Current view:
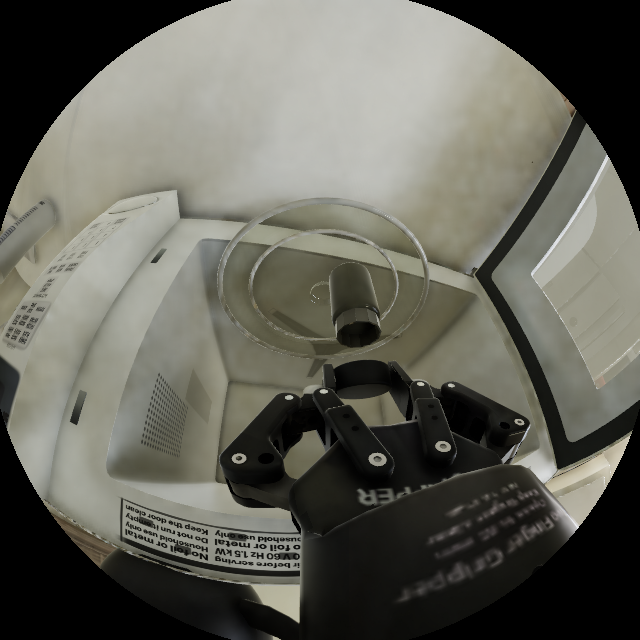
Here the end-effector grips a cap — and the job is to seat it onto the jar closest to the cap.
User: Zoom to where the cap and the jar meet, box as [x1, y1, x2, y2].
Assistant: [320, 310, 440, 430]
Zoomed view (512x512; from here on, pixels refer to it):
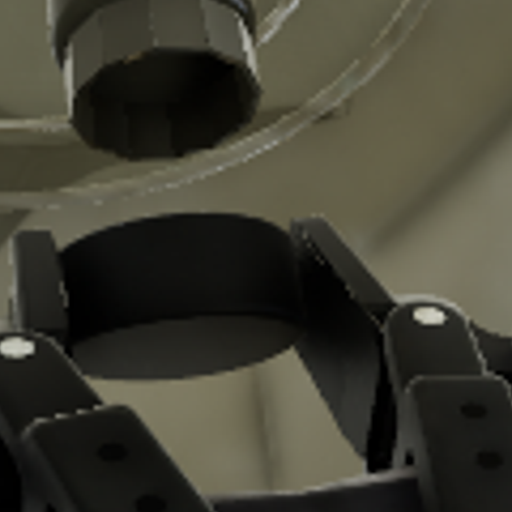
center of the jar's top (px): (166, 108)
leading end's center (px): (171, 257)
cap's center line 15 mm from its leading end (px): (179, 340)
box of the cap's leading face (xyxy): [47, 207, 294, 297]
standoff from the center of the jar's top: 31.1 mm
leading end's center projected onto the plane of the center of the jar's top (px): (151, 112)
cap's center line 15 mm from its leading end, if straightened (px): (181, 337)

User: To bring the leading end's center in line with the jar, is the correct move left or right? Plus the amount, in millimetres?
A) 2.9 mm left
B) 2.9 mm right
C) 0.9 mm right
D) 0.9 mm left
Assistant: B

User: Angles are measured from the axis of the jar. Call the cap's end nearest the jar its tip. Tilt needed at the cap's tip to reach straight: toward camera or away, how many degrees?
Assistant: Away, 6°

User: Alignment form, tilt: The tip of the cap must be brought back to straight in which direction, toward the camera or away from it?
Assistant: The tip must be brought back 6° away from the camera.

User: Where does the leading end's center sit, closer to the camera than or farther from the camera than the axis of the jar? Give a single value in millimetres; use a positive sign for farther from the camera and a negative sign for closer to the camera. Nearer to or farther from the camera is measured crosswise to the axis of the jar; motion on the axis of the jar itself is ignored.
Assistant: 0.6
